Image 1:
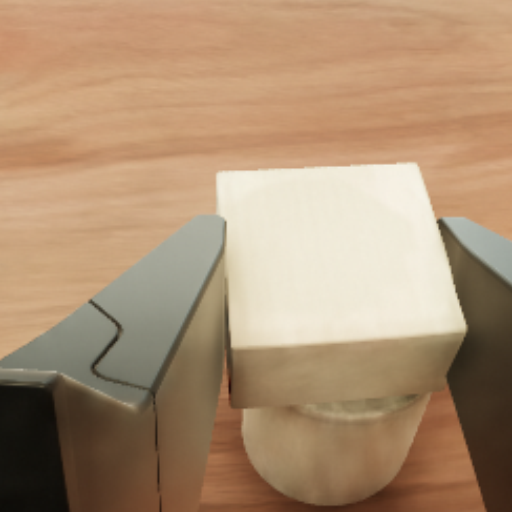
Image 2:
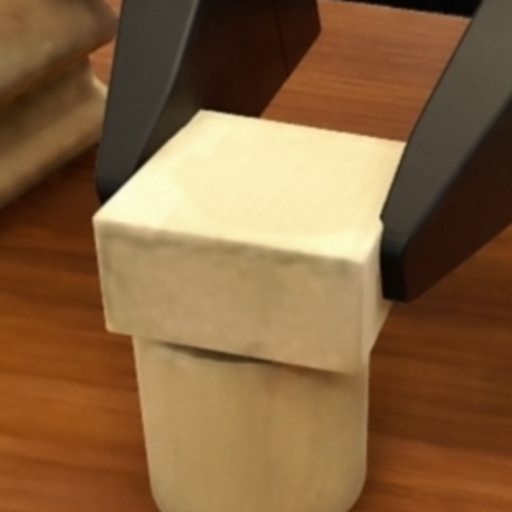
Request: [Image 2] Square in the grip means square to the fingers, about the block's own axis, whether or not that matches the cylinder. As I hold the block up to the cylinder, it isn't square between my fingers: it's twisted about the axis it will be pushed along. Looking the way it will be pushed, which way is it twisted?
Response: Counterclockwise
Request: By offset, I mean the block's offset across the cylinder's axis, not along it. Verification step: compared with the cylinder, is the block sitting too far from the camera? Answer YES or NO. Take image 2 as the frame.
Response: NO
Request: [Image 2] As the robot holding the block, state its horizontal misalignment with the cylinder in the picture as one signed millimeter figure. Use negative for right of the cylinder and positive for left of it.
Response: -2.7 mm
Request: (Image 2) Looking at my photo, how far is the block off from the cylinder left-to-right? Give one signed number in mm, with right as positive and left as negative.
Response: +2.7 mm
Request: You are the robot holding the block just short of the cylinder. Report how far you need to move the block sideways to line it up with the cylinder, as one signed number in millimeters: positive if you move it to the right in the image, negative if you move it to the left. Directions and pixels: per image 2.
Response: -2.7 mm
